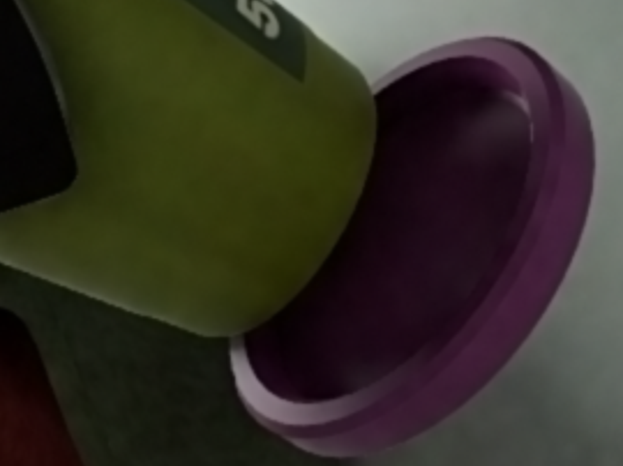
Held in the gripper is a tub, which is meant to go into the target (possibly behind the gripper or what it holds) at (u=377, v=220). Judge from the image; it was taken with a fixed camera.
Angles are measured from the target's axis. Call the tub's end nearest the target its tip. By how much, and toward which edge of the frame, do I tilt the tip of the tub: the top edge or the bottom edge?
4° toward the bottom edge
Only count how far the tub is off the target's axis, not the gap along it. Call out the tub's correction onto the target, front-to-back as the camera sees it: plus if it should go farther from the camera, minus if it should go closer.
-17.9 mm
